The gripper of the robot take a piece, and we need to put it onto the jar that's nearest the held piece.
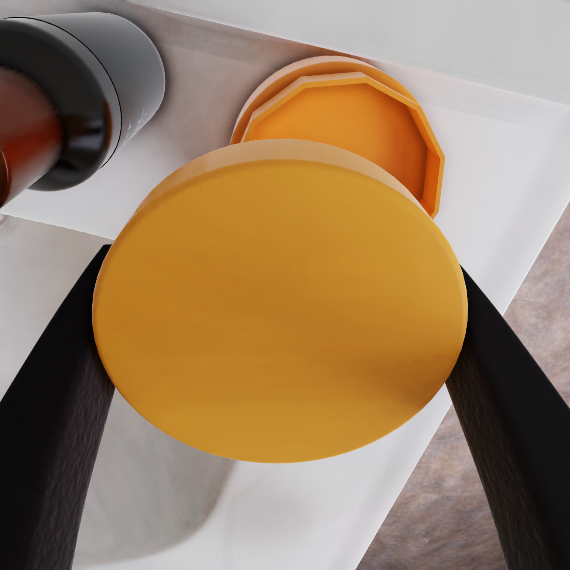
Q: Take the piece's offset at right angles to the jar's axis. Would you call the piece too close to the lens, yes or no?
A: No

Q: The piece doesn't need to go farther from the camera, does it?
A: No, it doesn't.

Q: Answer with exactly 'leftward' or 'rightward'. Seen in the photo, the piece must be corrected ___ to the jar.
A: rightward
